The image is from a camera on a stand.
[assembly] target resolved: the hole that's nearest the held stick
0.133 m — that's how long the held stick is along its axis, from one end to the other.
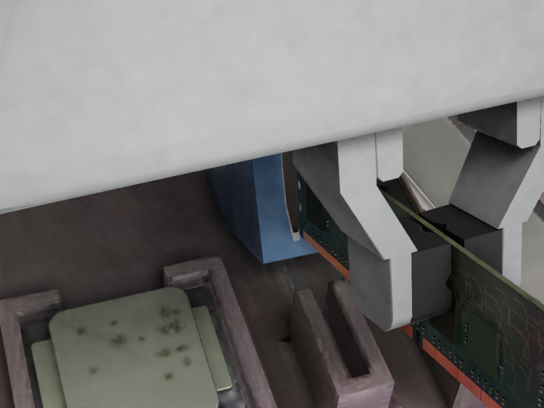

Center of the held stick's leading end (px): (299, 184)
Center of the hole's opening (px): (291, 178)
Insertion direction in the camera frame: [-0.30, -0.26, 0.92]
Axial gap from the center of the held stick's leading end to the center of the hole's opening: 5.6 mm
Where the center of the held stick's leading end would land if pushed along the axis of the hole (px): (292, 179)
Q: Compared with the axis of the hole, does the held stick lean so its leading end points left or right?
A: Left
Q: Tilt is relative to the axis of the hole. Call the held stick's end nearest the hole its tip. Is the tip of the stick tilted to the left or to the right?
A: The tip is tilted to the left.
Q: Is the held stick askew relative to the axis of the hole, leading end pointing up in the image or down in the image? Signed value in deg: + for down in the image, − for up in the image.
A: -8
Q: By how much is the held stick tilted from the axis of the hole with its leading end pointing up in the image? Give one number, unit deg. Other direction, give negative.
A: 8
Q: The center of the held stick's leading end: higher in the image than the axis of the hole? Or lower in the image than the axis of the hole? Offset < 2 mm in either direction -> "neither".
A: neither
